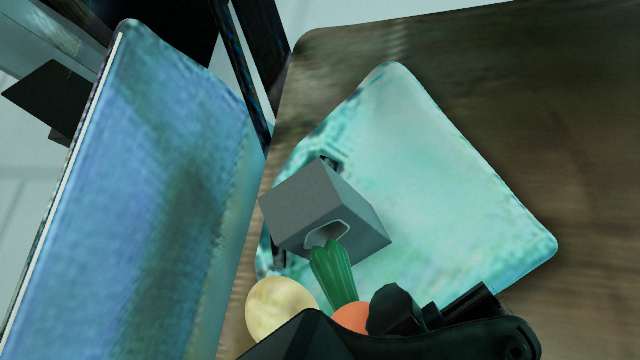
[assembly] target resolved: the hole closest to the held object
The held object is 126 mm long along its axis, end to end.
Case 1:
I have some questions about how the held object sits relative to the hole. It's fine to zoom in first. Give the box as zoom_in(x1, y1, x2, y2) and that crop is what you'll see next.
zoom_in(240, 170, 430, 360)
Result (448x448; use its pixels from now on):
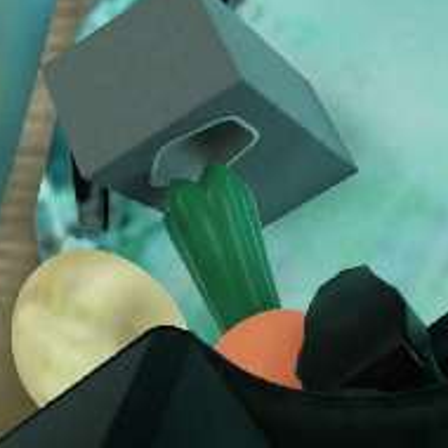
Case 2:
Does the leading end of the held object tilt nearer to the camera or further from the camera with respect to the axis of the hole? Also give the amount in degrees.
10° further
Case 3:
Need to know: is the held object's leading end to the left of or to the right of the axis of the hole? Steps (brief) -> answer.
Leading end at (198, 185), hole at (203, 153)
Gap along the axis ≈ 5.6 mm
Pushed straight in, it lands at (186, 160)
Its miss has a component of 17.7 px to the left
Scale that way ≈ 5.2 px/mm
Offset = 17.7 / 5.2 = 3.4 mm
So: left
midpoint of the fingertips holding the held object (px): (291, 398)
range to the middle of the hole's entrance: 19.6 cm
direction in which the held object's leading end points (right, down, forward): [-0.33, -0.67, 0.67]
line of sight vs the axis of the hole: 65°
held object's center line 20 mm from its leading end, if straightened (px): (240, 279)
